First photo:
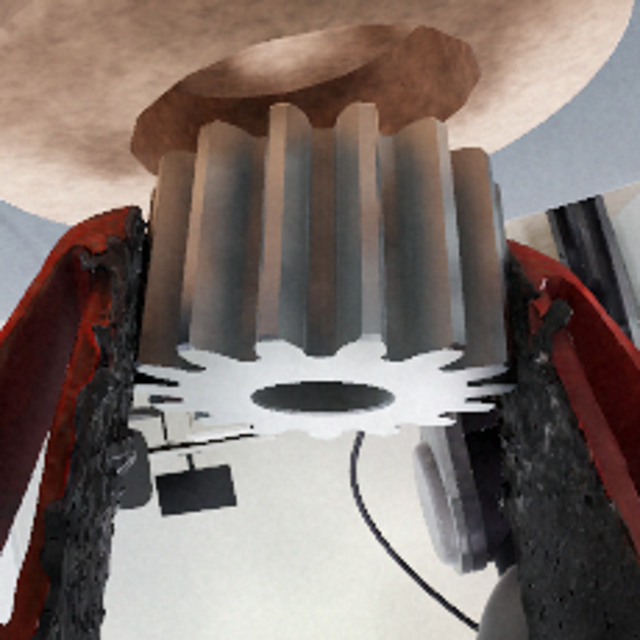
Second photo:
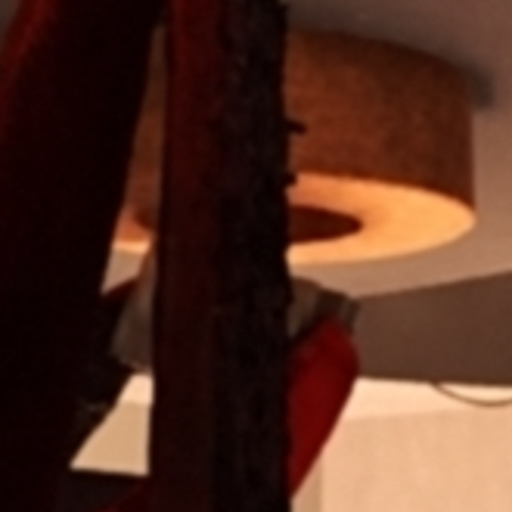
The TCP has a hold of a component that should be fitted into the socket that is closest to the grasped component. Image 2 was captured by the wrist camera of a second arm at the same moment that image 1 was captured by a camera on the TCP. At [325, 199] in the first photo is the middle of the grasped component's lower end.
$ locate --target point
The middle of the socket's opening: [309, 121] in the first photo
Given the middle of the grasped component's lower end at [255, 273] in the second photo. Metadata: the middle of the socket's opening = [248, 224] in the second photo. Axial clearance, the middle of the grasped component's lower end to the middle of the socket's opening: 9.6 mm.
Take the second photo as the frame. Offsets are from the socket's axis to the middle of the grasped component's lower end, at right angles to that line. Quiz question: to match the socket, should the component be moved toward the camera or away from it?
Toward it

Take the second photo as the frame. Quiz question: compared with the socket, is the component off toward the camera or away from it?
Away from it

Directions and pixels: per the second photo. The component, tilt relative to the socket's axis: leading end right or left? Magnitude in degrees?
right, 17 deg

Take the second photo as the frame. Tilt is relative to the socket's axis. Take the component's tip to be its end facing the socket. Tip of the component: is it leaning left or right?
Right.

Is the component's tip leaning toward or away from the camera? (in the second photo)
It's leaning toward the camera.

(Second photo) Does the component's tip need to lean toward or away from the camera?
It needs to lean away from the camera.

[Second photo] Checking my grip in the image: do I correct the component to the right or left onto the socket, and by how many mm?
Left, 1.8 mm

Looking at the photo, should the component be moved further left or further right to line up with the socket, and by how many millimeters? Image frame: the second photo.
Further left, 1.8 mm

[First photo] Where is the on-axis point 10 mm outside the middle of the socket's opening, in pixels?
[327, 195]

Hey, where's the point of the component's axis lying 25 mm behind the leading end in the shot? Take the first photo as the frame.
[323, 396]

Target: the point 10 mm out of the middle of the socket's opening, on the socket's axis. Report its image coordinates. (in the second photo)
[246, 273]

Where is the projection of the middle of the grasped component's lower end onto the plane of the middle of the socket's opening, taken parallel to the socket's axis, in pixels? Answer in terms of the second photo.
[257, 226]

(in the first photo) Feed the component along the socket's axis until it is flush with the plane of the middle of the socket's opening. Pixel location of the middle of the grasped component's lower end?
[308, 129]
